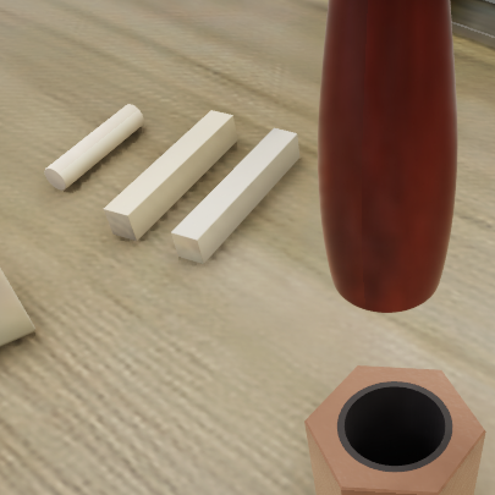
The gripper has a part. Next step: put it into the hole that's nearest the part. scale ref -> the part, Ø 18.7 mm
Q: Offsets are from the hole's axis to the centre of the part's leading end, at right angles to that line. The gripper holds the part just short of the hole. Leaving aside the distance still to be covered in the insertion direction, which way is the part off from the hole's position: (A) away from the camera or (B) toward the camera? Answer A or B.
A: A

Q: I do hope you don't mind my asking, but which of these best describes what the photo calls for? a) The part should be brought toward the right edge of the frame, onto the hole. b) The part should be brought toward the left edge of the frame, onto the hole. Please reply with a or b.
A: a
